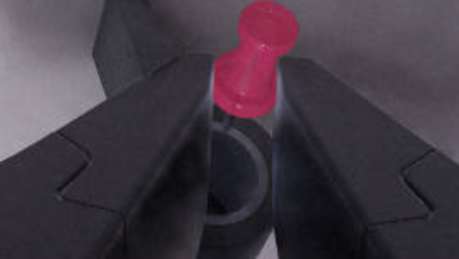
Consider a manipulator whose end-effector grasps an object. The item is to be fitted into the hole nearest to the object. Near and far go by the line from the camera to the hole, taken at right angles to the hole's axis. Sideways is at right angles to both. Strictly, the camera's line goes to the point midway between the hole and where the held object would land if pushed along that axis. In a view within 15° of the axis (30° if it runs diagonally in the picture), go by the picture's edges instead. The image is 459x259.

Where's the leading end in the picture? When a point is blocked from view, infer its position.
(221, 136)
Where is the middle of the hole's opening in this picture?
(210, 170)
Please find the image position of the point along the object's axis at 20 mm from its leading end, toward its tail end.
(262, 40)
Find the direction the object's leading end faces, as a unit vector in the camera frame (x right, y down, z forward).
[-0.24, 0.63, 0.74]
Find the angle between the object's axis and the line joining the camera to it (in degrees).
35°
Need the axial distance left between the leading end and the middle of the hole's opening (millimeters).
1.1 mm
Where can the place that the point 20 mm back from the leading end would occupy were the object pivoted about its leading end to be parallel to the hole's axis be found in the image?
(264, 42)
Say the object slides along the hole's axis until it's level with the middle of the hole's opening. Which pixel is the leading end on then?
(219, 141)
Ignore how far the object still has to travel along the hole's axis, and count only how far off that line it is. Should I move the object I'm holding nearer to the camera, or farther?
I should move it nearer.
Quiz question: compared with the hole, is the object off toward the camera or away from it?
Away from it
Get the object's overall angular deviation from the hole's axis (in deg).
1°
